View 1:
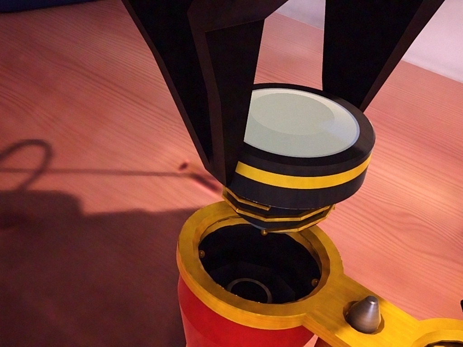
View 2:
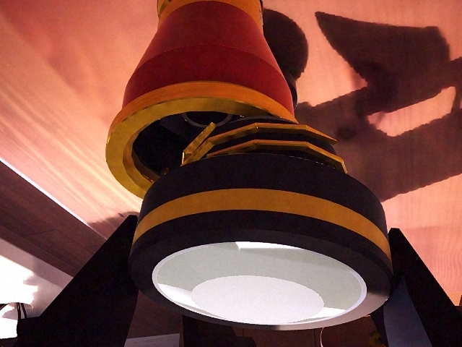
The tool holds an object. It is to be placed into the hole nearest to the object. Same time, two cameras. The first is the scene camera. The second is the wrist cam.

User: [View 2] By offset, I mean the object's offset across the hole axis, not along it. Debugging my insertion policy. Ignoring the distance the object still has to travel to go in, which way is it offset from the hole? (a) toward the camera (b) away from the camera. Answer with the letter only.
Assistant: a

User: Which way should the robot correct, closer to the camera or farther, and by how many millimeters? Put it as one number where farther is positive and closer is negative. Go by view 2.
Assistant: +11.5 mm

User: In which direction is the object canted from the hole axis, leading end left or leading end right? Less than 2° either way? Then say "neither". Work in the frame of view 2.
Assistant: Right

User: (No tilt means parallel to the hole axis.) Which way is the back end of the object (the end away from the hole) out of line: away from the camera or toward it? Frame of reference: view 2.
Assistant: Toward it

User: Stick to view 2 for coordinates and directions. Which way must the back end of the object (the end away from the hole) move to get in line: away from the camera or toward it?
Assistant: Away from the camera

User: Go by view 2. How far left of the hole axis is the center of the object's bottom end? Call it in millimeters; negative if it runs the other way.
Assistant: -15.0

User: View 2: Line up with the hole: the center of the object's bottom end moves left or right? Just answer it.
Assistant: Left
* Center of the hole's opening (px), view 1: (262, 250)
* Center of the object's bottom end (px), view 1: (276, 207)
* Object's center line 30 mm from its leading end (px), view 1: (288, 133)
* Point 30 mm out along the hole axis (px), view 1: (283, 174)
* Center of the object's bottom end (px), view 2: (264, 153)
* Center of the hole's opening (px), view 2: (206, 166)
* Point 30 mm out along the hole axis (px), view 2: (204, 271)
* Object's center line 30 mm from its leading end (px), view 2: (258, 267)
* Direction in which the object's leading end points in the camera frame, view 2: [0.09, -0.81, 0.58]
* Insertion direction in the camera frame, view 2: [-0.01, -0.83, 0.56]
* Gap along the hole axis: 4.4 mm
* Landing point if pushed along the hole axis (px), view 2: (263, 139)
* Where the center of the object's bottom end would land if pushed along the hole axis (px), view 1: (273, 216)
